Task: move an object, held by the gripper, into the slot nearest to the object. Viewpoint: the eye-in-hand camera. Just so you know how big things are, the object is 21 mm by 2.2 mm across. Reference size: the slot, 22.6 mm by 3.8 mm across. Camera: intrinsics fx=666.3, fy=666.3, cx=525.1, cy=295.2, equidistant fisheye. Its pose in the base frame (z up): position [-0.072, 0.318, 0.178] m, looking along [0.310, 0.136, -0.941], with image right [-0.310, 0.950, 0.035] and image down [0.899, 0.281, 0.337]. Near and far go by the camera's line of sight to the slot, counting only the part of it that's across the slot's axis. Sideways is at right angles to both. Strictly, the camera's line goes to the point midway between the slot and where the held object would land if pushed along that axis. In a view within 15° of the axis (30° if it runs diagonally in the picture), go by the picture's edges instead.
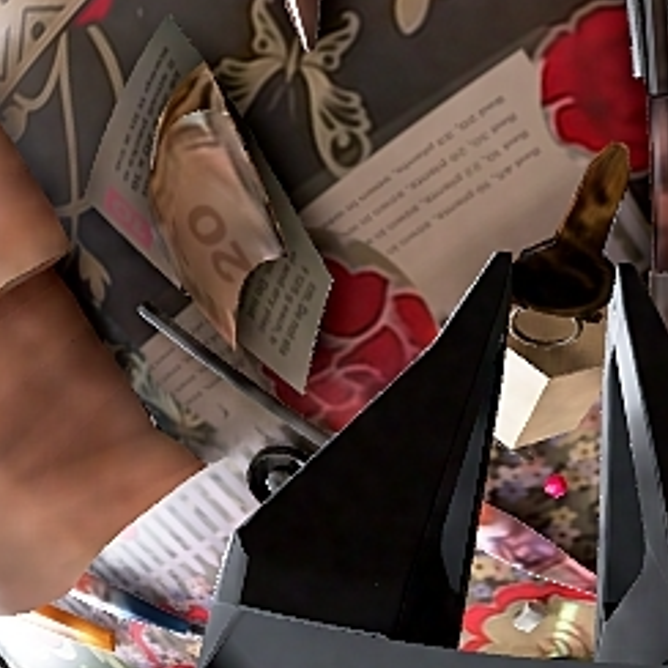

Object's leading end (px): [536, 345]
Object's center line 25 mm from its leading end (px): [567, 270]
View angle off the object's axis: 36°
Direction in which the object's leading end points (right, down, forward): [-0.22, 0.60, 0.77]
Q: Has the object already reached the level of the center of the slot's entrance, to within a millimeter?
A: Yes
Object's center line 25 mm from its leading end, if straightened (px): [568, 273]
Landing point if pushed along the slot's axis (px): [535, 346]
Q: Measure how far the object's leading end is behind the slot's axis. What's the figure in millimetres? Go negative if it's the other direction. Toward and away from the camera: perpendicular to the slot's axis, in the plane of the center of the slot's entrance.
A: -11.7
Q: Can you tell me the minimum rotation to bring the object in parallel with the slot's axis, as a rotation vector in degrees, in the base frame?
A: [0, 1, 0]
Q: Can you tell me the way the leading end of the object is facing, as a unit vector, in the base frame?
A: [0.85, 0.07, -0.53]
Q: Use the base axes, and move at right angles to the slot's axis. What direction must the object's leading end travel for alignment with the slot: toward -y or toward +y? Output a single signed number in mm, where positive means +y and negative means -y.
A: 3.0
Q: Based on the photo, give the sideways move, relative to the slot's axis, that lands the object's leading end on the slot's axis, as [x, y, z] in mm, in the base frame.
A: [-6.3, 3.0, -9.4]
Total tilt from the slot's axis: 1°
